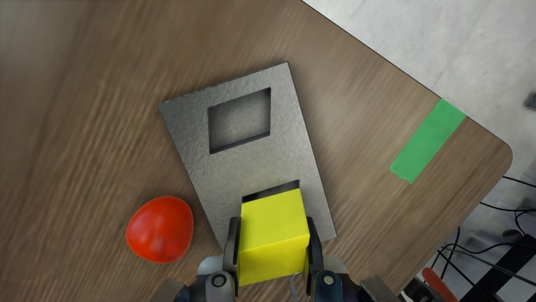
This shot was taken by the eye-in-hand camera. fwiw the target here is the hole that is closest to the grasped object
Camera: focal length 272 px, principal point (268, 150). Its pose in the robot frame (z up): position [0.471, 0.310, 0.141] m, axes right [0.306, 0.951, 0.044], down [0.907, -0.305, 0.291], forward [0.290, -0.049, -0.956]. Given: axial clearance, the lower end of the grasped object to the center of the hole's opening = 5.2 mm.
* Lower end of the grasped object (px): (269, 212)
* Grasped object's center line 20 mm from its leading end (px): (270, 234)
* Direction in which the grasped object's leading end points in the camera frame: [-0.03, -0.47, 0.88]
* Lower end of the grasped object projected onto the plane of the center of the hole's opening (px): (269, 208)
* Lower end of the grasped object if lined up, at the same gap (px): (270, 211)

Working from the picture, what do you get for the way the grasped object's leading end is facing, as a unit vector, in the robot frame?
[-0.18, 0.07, -0.98]

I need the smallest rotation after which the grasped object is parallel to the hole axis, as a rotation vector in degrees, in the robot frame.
[-4, -10, 0]

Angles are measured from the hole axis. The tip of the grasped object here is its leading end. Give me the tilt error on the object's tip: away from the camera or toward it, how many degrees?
Toward the camera, 11°

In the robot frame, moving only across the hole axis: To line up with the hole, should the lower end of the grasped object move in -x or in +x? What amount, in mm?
0.2 mm -x

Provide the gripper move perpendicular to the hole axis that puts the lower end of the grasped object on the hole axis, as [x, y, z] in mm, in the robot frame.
[-0.2, 0.6, 0.0]

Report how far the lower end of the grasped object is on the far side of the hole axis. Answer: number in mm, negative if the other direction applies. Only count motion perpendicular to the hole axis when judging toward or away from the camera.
0.3

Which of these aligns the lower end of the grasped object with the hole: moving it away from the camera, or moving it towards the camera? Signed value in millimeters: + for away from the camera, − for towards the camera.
-0.3
